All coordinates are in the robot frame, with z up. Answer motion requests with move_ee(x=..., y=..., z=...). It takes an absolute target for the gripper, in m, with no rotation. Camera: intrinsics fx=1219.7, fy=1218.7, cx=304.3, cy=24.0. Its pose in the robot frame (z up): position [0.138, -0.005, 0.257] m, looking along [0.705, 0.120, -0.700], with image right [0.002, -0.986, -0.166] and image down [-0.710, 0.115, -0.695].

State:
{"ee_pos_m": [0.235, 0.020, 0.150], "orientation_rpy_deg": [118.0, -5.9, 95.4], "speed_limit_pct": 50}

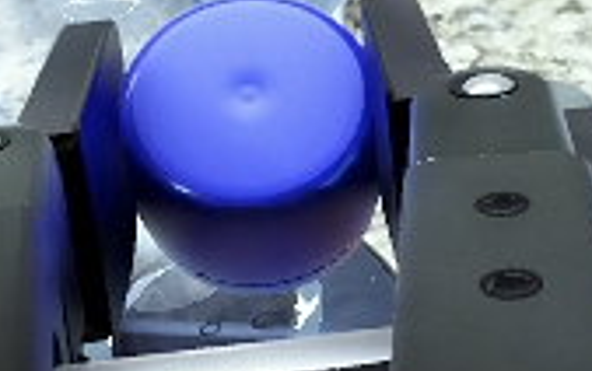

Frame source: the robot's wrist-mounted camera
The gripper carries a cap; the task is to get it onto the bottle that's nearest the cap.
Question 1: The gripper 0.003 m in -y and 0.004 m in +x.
move_ee(x=0.239, y=0.017, z=0.150)
